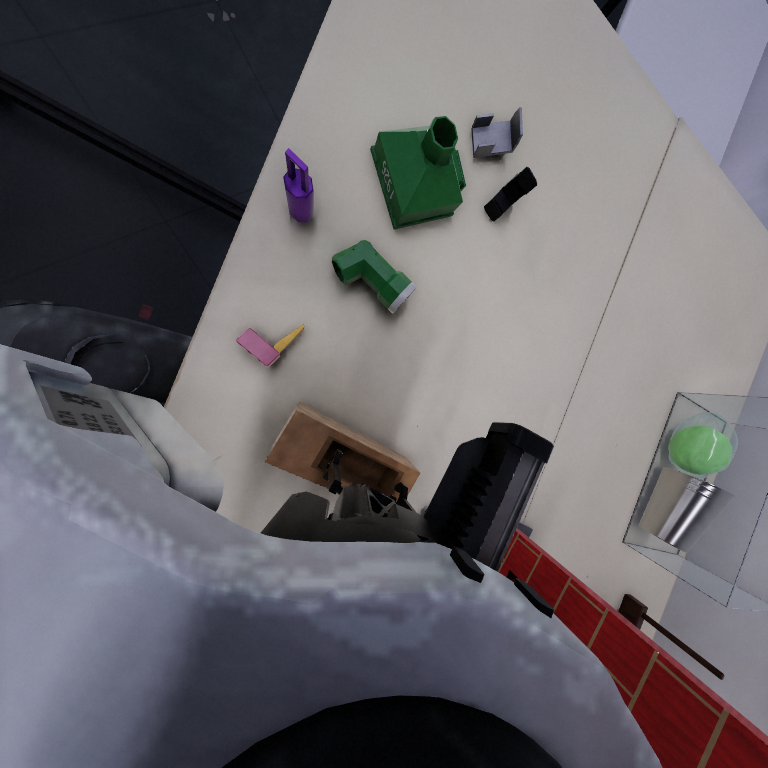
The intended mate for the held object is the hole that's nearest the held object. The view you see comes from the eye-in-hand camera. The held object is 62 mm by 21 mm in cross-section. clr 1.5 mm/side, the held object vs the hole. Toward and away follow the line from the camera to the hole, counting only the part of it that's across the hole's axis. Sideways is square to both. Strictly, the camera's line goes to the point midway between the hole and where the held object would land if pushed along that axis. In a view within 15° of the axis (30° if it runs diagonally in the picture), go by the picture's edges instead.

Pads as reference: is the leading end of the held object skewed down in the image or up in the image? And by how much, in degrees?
0°
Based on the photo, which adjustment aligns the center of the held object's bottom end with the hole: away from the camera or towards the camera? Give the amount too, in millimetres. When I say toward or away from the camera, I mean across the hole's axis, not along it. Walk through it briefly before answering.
Leading end at (364, 476), hole at (360, 469)
Gap along the axis ≈ 5.9 mm
Pushed straight in, it lands at (362, 473)
Its miss has a component of 4.0 px away from the camera
Scale that way ≈ 1.12 px/mm
Offset = 4.0 / 1.12 = 3.6 mm
Answer: towards, 3.6 mm
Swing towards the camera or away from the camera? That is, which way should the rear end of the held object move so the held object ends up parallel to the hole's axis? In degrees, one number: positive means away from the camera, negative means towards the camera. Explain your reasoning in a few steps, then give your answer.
Leading end at (364, 476)
20 mm back along its center line: (368, 485)
If it were straight, that would be at (369, 489)
The difference has a component of 4.0 px towards the camera
At about 1.26 px/mm, that's 4.0 / 1.26 = 3.2 mm
Its rear end leans asin(3.2 / 20) = 9° that way, so its leading end points away from the camera
Answer: 9
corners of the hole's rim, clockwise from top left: (333, 440), (399, 472), (385, 497), (317, 467)
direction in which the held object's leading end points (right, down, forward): [-0.24, 0.05, 0.97]
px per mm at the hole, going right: 1.3
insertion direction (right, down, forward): [-0.28, -0.10, 0.95]
